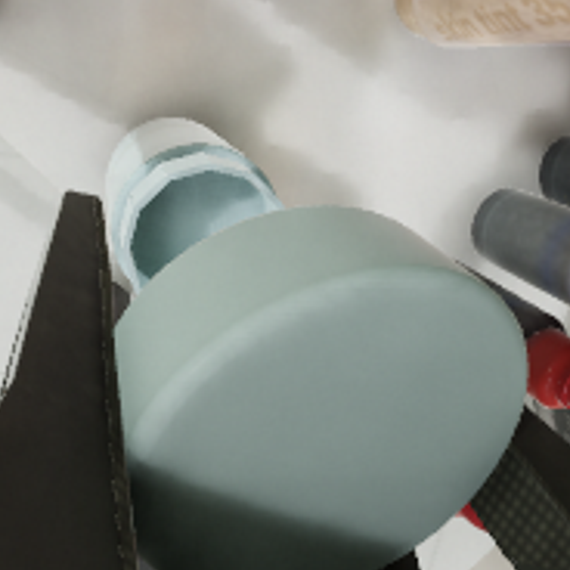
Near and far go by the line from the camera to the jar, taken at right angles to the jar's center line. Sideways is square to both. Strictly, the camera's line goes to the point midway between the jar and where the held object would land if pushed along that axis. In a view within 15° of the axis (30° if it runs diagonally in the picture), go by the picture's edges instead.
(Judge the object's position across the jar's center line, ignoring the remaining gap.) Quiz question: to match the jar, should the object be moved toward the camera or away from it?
Away from it
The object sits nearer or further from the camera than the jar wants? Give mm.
Nearer, 7.5 mm.
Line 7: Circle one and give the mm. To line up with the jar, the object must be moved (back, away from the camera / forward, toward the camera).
Back, away from the camera, 7.5 mm
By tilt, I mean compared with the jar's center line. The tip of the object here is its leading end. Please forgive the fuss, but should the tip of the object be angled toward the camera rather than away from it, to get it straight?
No
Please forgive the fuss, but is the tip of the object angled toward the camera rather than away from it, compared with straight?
Yes
